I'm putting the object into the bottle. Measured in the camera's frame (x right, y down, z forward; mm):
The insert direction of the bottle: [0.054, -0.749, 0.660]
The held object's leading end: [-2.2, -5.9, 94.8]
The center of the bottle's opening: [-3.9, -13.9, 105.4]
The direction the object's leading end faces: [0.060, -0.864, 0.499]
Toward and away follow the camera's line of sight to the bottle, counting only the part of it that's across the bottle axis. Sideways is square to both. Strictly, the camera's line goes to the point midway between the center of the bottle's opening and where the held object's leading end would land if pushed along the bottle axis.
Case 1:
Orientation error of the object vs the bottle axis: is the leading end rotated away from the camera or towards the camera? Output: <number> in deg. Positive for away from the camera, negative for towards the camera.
-11
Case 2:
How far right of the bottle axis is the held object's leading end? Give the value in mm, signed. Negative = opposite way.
2.1
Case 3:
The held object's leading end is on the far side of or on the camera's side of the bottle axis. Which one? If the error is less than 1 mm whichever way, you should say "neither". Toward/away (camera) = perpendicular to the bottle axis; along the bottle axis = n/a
Camera's side
